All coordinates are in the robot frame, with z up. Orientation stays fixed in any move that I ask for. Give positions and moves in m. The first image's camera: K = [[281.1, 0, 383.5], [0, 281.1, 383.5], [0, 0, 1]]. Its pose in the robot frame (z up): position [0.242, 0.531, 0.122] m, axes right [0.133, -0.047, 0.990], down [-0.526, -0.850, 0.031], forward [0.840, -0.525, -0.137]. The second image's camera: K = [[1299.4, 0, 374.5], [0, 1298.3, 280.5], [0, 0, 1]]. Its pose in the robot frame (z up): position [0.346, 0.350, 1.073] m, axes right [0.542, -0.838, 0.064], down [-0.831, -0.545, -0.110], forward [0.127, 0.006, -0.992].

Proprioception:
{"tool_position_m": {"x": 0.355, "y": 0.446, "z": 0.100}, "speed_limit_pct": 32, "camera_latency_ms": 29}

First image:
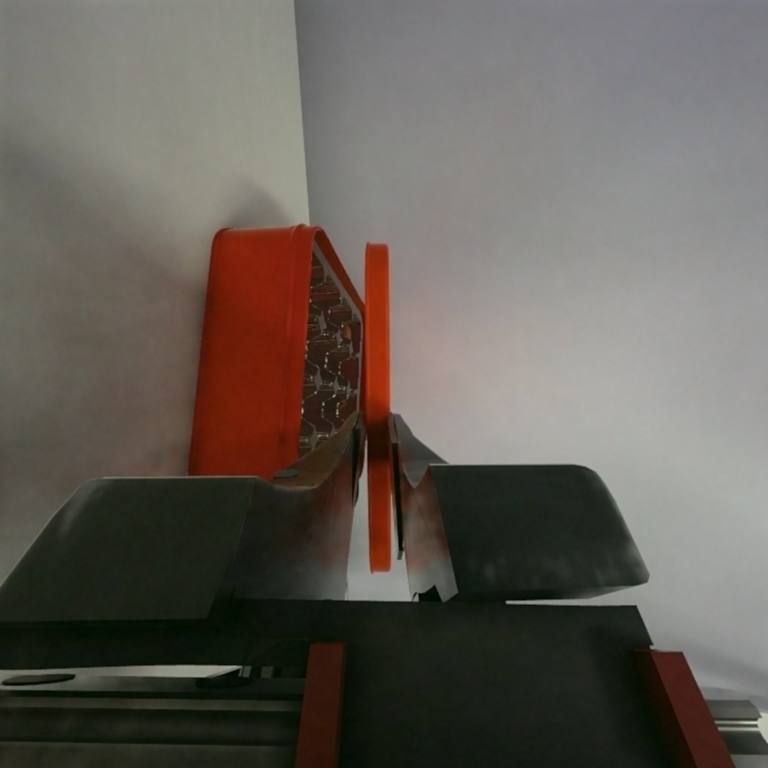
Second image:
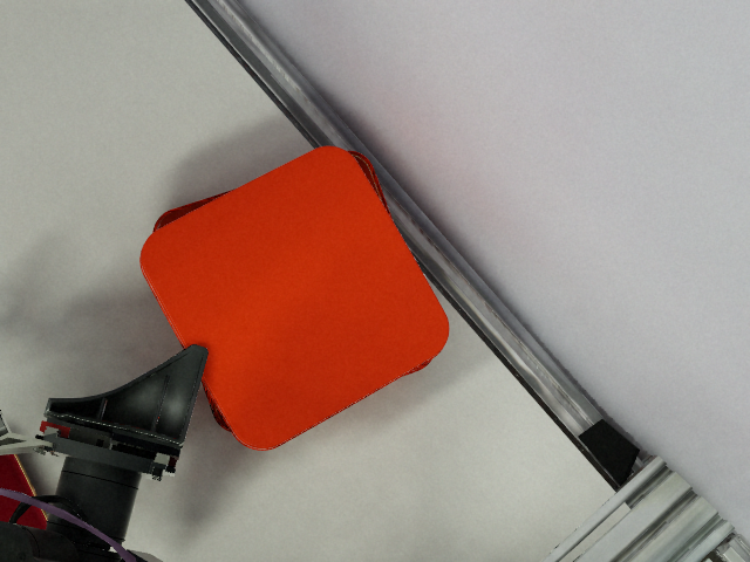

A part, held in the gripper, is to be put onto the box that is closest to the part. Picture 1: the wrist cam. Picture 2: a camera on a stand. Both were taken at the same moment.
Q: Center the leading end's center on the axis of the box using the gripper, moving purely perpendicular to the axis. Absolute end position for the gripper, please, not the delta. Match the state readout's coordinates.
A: {"x": 0.361, "y": 0.451, "z": 0.100}
